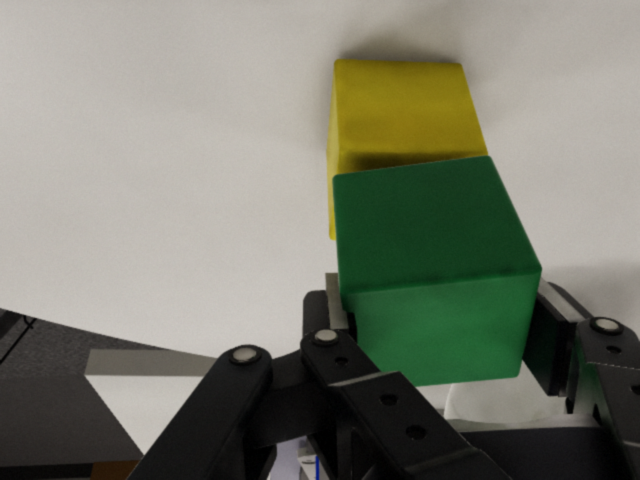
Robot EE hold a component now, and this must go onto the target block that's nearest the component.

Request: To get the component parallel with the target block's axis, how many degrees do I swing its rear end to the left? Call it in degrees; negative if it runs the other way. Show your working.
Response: Leading end at (411, 221)
30 mm back along its center line: (426, 286)
If it were straight, that would be at (423, 296)
The difference has a component of 4.5 px to the right
At about 3.31 px/mm, that's 4.5 / 3.31 = 1.4 mm
Its rear end leans asin(1.4 / 30) = 3° that way, so its leading end points to the left
=> +3
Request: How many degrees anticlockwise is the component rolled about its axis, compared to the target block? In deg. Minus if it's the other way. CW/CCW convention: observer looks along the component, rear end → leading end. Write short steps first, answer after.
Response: Across its leading end, its midline runs from (340, 229) to (485, 212)
Matched to the target block, that would run from (339, 219) to (482, 222)
So it's rolled about 11° anticlockwise
=> +11
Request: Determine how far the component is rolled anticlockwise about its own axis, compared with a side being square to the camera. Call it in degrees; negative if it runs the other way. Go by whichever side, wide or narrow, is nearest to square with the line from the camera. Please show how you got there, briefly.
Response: Across its leading end, its midline runs from (340, 229) to (485, 212)
Square to the camera, that would run from (342, 237) to (485, 204)
So it's rolled about 8° clockwise
=> -8
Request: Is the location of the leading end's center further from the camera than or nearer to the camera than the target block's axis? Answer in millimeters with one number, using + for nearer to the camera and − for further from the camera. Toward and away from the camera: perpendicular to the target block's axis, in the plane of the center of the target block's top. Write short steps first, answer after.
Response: Leading end at (411, 221), target block at (401, 202)
Gap along the axis ≈ 9.4 mm
Pushed straight on, it lands at (408, 200)
Its miss has a component of 1.2 px nearer to the camera
Scale that way ≈ 1.8 px/mm
Offset = 1.2 / 1.8 = 0.7 mm
=> +0.7
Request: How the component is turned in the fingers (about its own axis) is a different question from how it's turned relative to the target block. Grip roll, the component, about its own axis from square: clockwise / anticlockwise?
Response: Anticlockwise
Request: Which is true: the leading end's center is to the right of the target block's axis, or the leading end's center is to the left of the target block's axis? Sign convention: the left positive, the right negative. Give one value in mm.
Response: -2.4
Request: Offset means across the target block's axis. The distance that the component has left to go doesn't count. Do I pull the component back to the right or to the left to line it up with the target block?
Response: left
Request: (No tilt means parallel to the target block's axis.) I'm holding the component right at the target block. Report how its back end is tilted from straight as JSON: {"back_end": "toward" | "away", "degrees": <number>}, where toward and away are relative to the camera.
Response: {"back_end": "toward", "degrees": 10}
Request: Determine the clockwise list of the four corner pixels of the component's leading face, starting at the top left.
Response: (331, 172), (491, 151), (480, 262), (347, 277)
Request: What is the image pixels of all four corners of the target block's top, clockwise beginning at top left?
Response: (339, 150), (491, 154), (451, 244), (328, 242)
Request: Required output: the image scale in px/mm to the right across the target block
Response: 2.8
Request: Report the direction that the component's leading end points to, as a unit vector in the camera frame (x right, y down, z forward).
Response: [-0.02, -0.68, 0.73]
